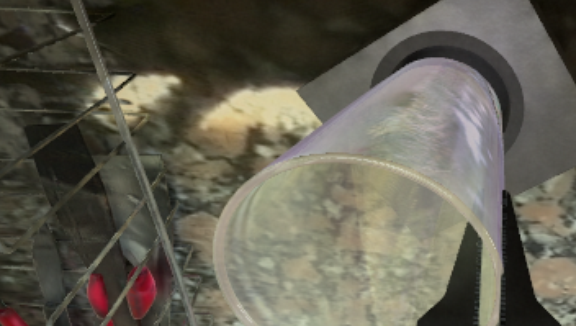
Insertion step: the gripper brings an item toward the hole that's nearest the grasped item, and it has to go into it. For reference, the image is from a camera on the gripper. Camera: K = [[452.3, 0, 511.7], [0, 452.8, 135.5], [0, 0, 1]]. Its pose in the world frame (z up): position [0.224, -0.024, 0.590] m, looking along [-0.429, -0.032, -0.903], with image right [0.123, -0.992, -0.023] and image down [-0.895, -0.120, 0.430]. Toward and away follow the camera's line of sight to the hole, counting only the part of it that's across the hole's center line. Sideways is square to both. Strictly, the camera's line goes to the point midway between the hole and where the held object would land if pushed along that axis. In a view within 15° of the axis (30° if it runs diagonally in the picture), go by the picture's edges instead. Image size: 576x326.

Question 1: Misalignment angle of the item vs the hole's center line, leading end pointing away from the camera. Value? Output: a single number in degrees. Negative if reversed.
1

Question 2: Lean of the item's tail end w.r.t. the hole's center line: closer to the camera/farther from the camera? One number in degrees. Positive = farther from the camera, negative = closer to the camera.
-1

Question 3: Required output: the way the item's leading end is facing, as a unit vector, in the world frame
[-0.03, -0.02, -1.00]

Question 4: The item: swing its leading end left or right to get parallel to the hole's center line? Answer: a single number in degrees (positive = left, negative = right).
1

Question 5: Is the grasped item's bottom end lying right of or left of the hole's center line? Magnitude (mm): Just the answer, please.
1 mm left

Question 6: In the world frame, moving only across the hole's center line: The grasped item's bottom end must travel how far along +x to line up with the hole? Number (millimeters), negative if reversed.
-2

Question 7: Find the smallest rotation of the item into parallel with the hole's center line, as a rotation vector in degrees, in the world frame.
[1, -2, 0]
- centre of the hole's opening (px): [447, 107]
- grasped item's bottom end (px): [441, 115]
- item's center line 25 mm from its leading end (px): [431, 137]
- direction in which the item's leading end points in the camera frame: [0.03, -0.40, 0.91]
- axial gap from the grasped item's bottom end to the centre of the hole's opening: 14 mm
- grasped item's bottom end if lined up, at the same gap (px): [442, 119]
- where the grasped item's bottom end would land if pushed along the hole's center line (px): [446, 104]
